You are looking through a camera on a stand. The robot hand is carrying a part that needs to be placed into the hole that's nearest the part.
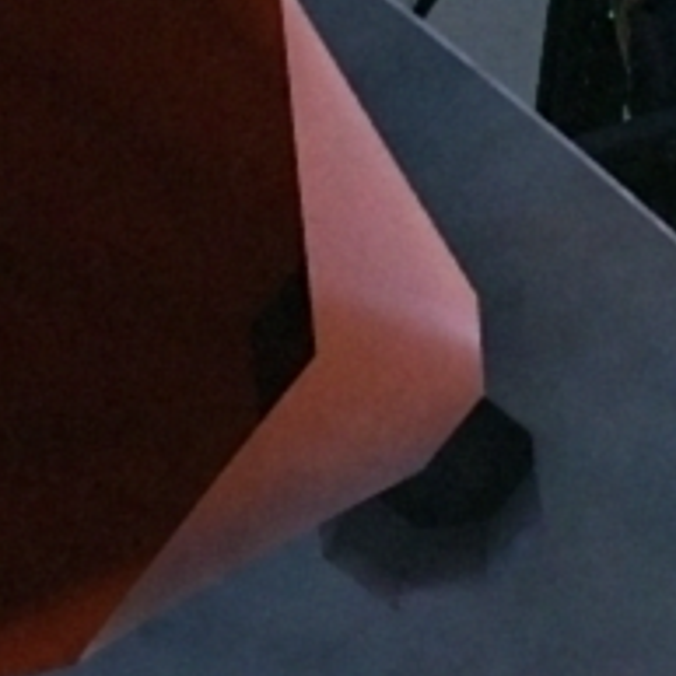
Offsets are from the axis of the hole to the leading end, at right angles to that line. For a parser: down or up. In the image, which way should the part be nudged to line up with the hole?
down
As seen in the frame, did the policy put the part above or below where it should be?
Above
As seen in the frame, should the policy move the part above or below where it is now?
Below
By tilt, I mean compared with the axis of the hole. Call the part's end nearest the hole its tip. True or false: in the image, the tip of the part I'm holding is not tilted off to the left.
True
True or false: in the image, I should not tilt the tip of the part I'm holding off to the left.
False
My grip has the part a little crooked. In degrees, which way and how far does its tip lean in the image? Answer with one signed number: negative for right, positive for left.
-2°
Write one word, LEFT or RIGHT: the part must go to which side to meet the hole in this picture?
RIGHT
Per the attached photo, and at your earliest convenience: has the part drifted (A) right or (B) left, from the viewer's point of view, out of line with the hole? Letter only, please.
B
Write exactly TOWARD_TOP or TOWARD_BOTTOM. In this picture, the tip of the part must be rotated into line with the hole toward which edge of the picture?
TOWARD_TOP
